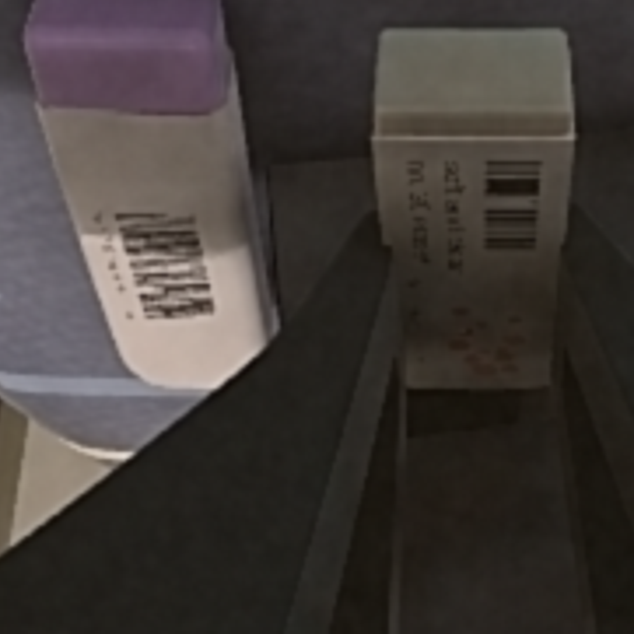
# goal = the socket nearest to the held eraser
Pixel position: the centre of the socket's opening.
(469, 380)

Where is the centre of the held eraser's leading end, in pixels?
(474, 355)

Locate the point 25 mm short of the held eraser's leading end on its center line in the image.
(474, 241)

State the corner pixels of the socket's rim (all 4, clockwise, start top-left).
(378, 342), (538, 322), (562, 416), (394, 440)

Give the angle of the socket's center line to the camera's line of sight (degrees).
27.1

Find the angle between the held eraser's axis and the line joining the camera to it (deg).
26.7

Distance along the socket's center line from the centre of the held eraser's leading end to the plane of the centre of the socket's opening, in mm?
6.1 mm

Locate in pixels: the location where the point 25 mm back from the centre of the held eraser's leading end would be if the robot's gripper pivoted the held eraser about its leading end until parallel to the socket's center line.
(489, 235)

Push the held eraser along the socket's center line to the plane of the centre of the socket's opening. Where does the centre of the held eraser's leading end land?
(472, 379)

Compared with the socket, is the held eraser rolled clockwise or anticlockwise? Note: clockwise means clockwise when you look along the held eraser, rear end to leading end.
Clockwise

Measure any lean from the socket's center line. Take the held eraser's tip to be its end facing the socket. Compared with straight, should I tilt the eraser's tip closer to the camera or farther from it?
Closer to the camera.
